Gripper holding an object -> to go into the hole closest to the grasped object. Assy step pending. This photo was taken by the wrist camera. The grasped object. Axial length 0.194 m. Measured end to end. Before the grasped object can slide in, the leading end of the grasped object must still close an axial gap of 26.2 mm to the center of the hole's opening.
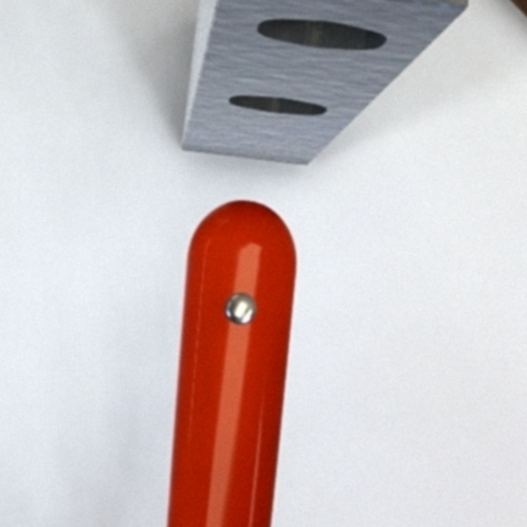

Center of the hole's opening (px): (321, 34)
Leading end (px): (246, 200)
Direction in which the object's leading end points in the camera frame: [0.08, -0.98, 0.17]
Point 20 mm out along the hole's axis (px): (309, 160)
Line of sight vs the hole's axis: 75°
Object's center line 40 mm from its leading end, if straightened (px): (219, 455)
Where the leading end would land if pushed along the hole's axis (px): (264, 42)
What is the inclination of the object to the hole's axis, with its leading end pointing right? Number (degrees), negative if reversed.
-1
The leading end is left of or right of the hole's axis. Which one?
Left
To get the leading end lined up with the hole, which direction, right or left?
Right
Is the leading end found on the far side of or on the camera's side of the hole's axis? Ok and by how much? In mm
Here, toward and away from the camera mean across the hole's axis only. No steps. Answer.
Far side, 8.9 mm
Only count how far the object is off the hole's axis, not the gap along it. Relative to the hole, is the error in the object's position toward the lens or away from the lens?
Away from the lens
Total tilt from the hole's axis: 1°
